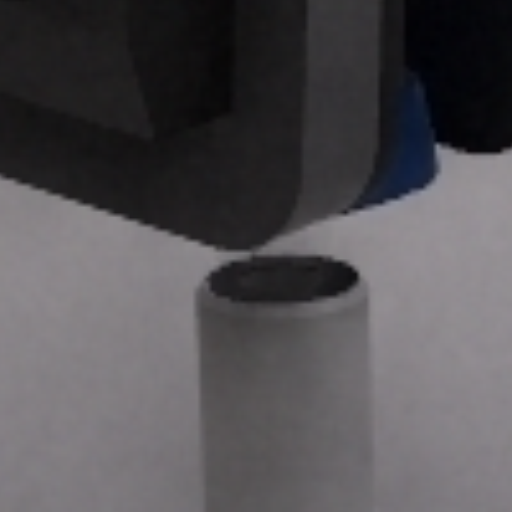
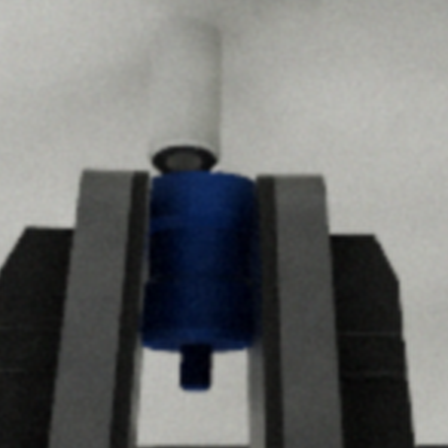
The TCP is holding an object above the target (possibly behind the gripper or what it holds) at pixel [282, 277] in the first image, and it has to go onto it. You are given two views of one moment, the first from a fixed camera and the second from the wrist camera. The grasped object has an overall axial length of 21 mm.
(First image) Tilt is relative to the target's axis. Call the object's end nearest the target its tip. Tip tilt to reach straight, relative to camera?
10° away from the camera.
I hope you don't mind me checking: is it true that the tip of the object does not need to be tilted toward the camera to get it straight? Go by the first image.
Yes
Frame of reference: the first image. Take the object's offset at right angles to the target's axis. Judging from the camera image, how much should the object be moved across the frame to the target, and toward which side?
1.3 mm toward the left
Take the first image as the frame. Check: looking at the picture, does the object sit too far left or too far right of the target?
Too far right
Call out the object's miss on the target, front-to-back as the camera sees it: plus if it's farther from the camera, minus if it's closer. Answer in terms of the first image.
-3.7 mm
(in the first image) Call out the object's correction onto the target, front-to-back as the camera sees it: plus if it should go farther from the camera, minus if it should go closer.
+3.7 mm
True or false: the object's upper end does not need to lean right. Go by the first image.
false
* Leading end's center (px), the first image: [307, 204]
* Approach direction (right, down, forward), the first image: [0.03, 0.97, 0.24]
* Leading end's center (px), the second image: [202, 185]
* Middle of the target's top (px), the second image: [184, 162]
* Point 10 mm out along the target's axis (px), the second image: [181, 246]
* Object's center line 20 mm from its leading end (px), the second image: [195, 384]
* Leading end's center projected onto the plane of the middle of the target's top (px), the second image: [202, 147]
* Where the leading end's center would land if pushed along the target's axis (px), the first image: [311, 302]
